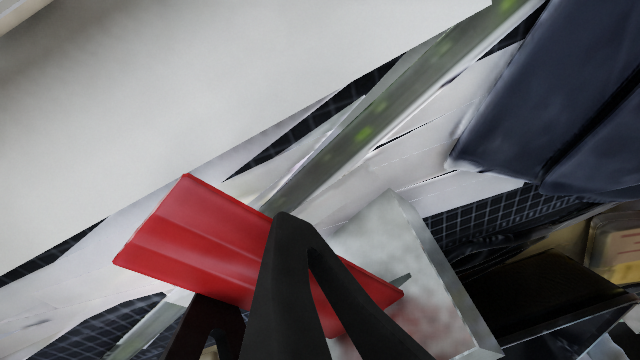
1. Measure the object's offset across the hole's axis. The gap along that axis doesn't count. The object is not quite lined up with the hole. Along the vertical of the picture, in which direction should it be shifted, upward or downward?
Upward
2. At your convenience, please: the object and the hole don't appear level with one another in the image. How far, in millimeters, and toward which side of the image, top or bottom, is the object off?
Toward the bottom, 8 mm
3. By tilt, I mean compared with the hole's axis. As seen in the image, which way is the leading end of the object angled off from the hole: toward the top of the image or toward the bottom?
bottom
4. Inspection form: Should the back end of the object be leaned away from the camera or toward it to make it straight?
The back end should be leaned 5° toward the camera.
